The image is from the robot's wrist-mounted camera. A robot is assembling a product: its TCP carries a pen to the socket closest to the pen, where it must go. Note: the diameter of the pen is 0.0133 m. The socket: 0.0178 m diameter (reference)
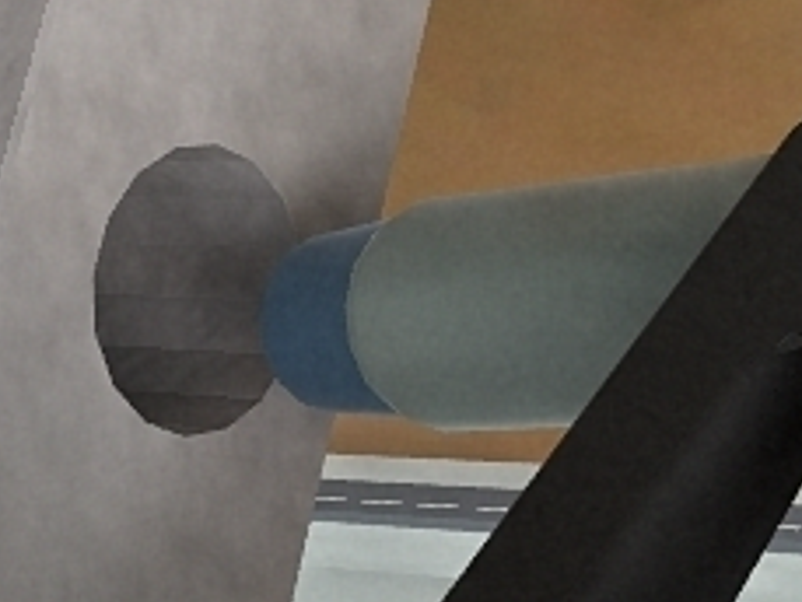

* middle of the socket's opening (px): (201, 289)
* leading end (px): (333, 322)
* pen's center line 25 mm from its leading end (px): (615, 298)
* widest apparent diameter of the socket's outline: 295 px
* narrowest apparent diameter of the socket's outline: 207 px
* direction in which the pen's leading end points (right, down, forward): [-0.70, 0.13, 0.70]
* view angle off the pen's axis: 37°
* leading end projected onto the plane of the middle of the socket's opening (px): (225, 317)

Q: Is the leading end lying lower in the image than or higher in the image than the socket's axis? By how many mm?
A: lower, 2 mm

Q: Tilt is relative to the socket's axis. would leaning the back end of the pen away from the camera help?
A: yes

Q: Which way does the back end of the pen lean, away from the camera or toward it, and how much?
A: Toward the camera, 11 degrees.

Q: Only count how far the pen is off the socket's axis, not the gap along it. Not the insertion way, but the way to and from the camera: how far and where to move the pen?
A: 2 mm closer to the camera

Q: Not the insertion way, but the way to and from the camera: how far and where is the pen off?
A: 2 mm too far from the camera

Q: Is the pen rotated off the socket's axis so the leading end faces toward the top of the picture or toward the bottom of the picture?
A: down

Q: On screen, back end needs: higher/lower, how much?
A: Lower, 5°
